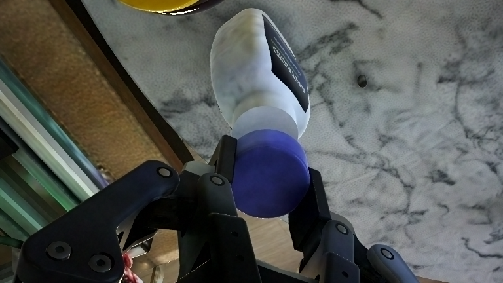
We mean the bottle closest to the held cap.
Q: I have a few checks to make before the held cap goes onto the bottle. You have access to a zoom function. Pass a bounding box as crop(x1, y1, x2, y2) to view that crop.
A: crop(170, 70, 340, 240)
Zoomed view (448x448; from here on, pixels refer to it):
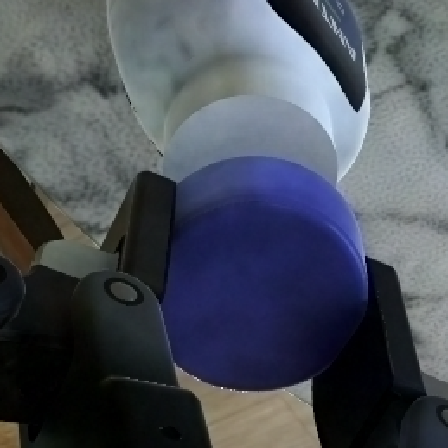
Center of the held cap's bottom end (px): (253, 255)
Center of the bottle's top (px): (250, 174)
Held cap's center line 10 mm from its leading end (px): (254, 285)
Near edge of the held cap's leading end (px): (246, 155)
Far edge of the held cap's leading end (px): (259, 346)
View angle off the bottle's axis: 33°
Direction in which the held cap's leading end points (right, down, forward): [0.01, -0.46, 0.89]
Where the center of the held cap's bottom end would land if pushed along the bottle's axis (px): (248, 182)
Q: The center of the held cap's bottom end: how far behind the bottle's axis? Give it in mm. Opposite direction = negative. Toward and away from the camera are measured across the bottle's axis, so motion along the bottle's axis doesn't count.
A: +1.8
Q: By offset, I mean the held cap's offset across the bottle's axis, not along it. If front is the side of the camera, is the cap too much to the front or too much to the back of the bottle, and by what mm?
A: Too much to the back, 1.8 mm.
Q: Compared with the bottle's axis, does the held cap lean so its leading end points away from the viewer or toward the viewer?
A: Away
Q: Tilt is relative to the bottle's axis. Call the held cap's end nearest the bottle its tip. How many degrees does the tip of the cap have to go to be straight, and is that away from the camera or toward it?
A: 6°, toward the camera
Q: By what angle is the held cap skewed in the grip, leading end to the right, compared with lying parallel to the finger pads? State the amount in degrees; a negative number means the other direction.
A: 0
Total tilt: 6°
